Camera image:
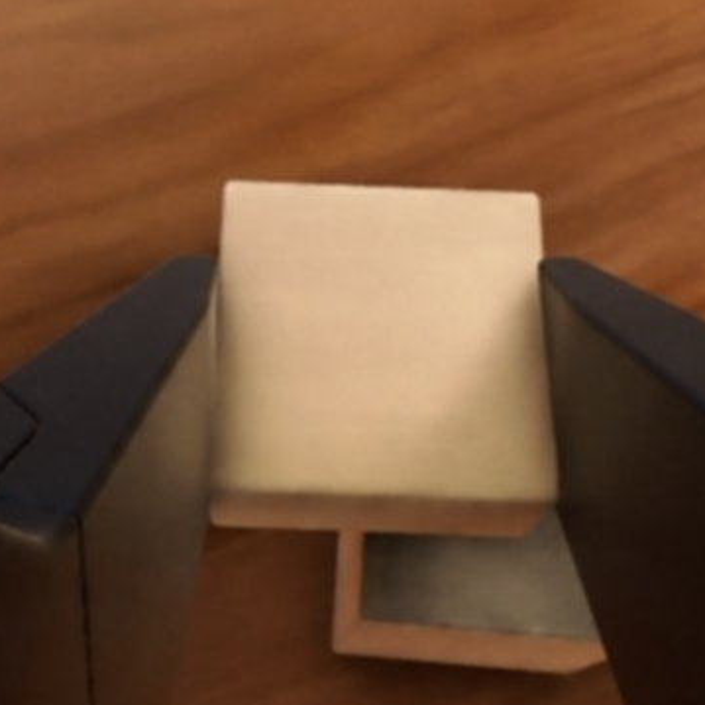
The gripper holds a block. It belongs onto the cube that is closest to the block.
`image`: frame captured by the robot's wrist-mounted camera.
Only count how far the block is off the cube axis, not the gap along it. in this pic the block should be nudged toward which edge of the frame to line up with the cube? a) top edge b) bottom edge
b
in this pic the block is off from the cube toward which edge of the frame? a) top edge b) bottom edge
a
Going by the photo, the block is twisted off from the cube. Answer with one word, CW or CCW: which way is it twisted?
CCW
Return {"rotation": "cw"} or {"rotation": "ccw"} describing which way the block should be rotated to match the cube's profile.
{"rotation": "cw"}
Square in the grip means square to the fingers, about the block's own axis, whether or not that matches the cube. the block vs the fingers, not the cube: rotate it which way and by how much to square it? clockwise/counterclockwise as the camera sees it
counterclockwise, 2°
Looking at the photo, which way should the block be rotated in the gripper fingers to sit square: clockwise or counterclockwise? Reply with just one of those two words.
counterclockwise
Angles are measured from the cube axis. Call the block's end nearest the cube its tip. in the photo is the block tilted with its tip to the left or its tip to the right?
right
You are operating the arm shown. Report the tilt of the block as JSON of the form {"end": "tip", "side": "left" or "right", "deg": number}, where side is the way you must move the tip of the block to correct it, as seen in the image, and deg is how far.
{"end": "tip", "side": "left", "deg": 3}
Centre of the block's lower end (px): [367, 385]
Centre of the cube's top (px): [506, 483]
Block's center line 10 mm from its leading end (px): [376, 351]
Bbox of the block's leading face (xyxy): [210, 246, 524, 540]
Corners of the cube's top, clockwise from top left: [374, 331], [640, 362], [653, 652], [356, 619]
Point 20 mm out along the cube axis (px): [561, 431]
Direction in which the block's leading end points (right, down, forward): [-0.01, 0.45, 0.89]
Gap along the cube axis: 7.8 mm
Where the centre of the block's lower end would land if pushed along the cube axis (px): [357, 407]
